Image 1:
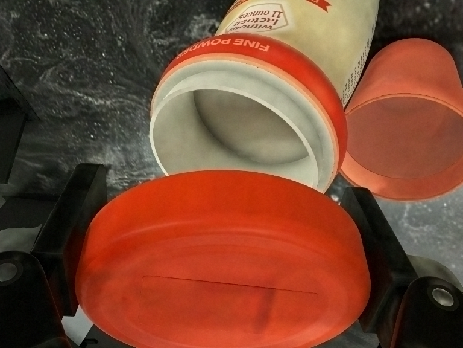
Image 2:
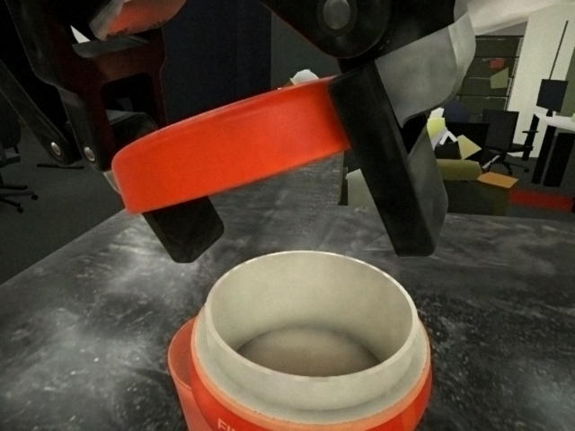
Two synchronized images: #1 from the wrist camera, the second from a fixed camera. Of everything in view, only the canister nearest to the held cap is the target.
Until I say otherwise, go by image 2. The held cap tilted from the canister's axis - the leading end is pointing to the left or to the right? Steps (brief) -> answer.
Leading end at [265, 167]
10 mm back along its center line: [254, 132]
If it were straight, that would be at [265, 131]
The difference has a component of 11.7 px to the left
At about 3.69 px/mm, that's 11.7 / 3.69 = 3.2 mm
Its rear end leans asin(3.2 / 10) = 19° that way, so its leading end points to the right
=> right
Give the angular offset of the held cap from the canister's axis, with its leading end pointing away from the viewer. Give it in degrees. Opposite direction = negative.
-10
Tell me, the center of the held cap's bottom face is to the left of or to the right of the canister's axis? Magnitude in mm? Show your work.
Leading end at [265, 167], canister at [310, 298]
Gap along the axis ≈ 40.4 mm
Pushed straight on, it lands at [266, 290]
Its miss has a component of 43.6 px to the left
Scale that way ≈ 3.15 px/mm
Offset = 43.6 / 3.15 = 13.8 mm
=> 13.8 mm left
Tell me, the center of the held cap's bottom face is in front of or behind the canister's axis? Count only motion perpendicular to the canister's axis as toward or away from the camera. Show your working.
Image 2: leading end at [265, 167], canister at [310, 298]
Image 1: leading end at [223, 264], canister at [228, 163]
Let g be the gap along the axis, d the offset away from image 2's camera, and s the offset to the right in image 2
s ≈ -13.8 mm
In image 2 it looks 34.6 mm out along the axis: 0.81 g + 0.58 d + 0.04 s = 34.6
In image 1 it looks 12.2 mm across the axis (right is positive): 0.75 d - 0.66 s = 12.2
Solving: g = 40.4 mm, d = 4.1 mm
=> behind
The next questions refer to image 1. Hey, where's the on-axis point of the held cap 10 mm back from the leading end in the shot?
[223, 298]
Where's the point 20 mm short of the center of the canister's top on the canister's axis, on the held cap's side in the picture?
[206, 203]
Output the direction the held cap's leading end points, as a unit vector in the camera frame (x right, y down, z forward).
[-0.01, -0.71, 0.70]
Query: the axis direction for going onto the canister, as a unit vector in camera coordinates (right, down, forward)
[0.36, -0.67, 0.66]
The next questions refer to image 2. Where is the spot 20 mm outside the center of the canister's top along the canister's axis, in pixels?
[312, 240]
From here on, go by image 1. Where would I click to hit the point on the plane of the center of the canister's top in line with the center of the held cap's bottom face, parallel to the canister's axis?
[266, 167]
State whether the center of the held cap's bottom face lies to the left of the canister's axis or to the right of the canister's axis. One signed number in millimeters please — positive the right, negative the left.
12.6
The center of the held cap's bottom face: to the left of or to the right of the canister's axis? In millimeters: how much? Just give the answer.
12.6 mm right
